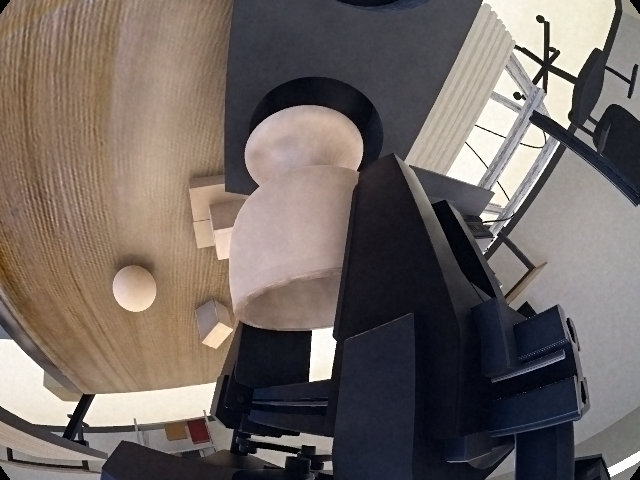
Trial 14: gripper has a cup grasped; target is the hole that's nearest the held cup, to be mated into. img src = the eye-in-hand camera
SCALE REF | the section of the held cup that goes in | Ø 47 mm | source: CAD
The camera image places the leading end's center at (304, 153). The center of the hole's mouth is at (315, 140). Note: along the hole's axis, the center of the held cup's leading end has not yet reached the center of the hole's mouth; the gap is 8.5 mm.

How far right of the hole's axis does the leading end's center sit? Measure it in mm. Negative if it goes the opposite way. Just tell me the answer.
-3.6
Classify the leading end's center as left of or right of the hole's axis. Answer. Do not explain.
Left
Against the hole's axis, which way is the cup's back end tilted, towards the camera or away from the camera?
Away
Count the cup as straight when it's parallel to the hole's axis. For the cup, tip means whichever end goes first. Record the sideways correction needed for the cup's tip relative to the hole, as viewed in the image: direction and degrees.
Right, 11.1°
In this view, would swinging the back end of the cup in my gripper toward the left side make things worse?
No
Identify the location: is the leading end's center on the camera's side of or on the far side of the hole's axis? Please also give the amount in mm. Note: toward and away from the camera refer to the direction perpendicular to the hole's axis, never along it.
Far side, 1.1 mm
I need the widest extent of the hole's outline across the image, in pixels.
134 px
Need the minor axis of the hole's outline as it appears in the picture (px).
113 px
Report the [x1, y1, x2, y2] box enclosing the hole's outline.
[249, 76, 383, 190]
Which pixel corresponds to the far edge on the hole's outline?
(308, 189)
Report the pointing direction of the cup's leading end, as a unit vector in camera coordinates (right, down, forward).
[-0.14, -0.85, 0.51]
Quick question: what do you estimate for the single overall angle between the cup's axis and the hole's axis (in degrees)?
12.4 deg
